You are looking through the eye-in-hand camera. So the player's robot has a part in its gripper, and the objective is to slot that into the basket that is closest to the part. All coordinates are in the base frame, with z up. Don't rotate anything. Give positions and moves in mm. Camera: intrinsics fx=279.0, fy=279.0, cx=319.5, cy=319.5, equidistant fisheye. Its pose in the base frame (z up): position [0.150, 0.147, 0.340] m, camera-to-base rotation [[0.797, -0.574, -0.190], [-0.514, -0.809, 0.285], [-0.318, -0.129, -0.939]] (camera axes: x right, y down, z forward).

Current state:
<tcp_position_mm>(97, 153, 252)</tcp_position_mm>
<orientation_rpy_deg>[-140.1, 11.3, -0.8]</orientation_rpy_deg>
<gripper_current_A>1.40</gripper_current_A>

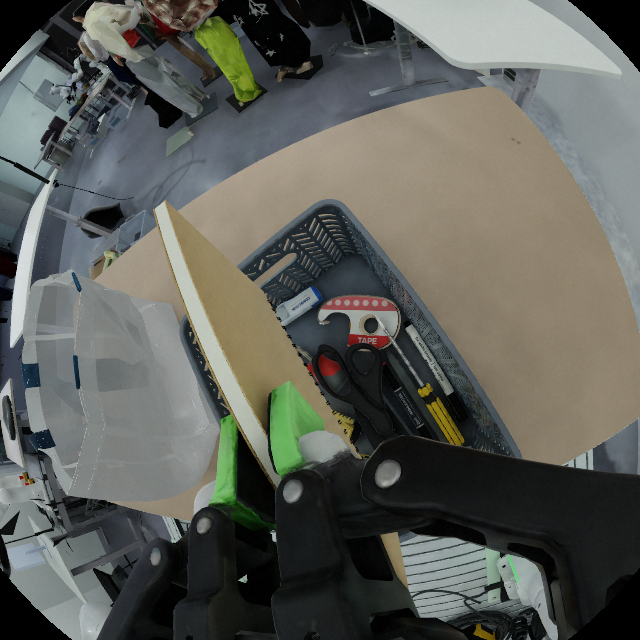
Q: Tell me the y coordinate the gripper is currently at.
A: 153 mm
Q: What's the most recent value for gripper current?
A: 1.40 A
